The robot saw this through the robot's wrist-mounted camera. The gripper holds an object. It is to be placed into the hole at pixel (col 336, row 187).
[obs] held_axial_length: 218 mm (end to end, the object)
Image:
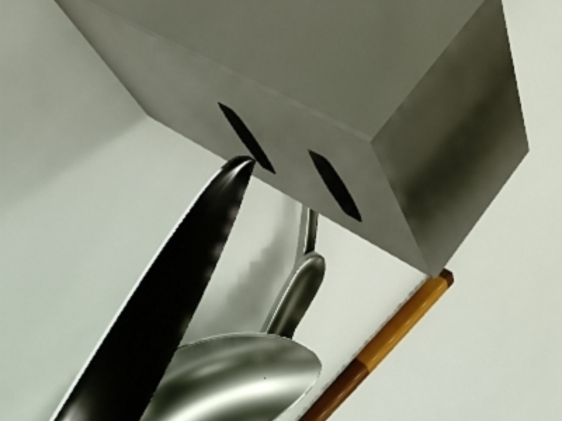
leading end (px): [250, 155]
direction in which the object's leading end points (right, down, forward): [0.43, -0.83, 0.35]
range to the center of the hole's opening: 14.0 cm
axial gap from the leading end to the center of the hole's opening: 5.6 mm
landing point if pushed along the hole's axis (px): [271, 131]
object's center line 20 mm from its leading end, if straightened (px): [172, 247]
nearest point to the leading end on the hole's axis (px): [317, 212]
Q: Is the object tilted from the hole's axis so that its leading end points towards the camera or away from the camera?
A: away
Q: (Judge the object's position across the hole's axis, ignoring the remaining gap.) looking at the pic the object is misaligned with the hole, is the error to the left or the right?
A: to the left
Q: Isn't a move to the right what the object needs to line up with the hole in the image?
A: Yes
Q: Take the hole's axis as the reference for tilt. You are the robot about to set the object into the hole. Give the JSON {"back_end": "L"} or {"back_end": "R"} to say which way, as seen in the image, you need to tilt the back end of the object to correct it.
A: {"back_end": "L"}
